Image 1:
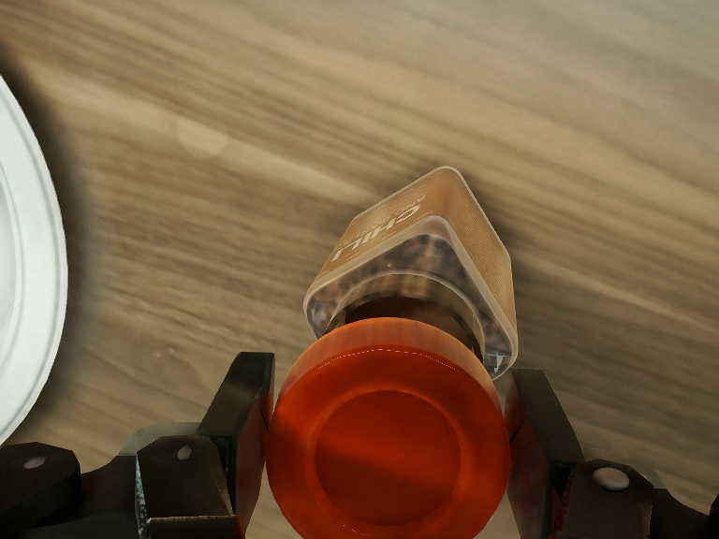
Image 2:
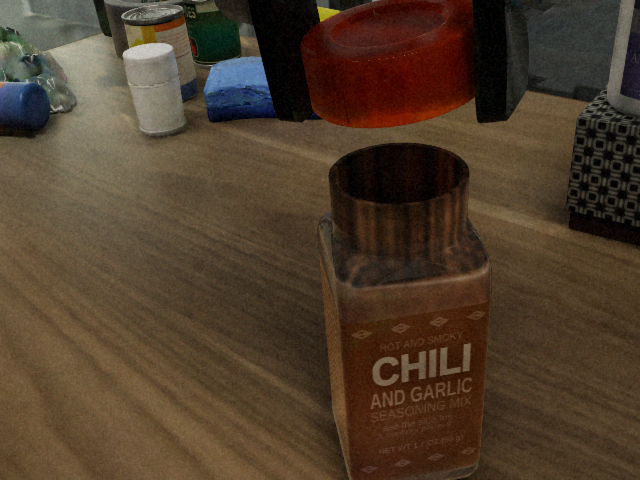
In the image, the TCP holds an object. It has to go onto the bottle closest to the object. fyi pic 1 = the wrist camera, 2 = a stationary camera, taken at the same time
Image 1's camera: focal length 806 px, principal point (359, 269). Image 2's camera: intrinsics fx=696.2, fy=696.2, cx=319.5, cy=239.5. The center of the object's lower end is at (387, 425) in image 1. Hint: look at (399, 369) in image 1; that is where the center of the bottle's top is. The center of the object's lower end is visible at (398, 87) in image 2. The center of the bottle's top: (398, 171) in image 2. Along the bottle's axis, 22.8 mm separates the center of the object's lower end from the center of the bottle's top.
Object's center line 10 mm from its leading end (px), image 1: (387, 448)
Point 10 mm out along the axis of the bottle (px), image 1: (394, 388)
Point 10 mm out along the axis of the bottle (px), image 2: (397, 137)
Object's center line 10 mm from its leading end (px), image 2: (392, 48)
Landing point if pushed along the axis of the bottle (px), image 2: (400, 168)
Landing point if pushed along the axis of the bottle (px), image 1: (399, 376)
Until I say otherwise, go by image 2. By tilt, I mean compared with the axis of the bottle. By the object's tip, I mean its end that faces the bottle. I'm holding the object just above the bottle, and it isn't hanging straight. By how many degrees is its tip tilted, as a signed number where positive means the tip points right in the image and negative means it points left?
7°
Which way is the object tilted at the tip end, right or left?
Right
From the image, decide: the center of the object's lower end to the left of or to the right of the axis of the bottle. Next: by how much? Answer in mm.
Right, 1 mm
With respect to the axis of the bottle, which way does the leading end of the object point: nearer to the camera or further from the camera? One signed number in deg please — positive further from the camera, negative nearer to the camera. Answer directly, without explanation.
+3
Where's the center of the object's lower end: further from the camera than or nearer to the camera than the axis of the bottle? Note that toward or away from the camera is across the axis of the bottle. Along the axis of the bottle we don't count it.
Further
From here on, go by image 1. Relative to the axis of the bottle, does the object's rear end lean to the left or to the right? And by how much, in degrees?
Right, 5 degrees
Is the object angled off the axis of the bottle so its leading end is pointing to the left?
Yes
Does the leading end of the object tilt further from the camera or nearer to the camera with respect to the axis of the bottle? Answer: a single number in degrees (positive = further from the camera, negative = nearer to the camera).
+6
